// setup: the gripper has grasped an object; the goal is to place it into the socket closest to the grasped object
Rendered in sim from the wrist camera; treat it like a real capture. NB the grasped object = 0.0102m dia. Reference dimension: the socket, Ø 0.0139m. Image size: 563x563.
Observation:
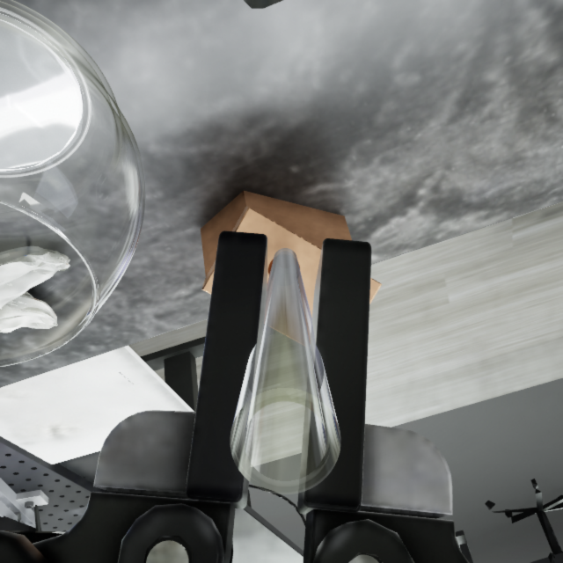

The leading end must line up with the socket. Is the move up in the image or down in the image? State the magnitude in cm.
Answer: Down, 0.46 cm
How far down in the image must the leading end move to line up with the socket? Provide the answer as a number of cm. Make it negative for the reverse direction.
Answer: +0.46
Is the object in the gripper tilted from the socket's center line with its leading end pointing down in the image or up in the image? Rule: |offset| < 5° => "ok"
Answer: ok
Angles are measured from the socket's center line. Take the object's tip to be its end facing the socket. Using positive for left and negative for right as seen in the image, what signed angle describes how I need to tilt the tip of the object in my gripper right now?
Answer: 5°
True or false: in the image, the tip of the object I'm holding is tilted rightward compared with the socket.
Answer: True
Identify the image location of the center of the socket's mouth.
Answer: [284, 270]
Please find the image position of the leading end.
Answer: [285, 259]
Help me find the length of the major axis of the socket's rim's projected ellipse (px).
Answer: 32 px
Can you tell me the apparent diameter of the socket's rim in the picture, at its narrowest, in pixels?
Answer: 32 px
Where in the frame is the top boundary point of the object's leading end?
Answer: [285, 247]
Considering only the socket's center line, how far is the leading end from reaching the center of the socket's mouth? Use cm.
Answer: Can't tell exactly when looking along the axis: roughly 0.00 to 2.00 cm. A look from the side would help.
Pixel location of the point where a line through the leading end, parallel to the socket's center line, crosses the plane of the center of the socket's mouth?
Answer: [285, 259]
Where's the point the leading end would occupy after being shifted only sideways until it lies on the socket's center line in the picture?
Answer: [284, 270]
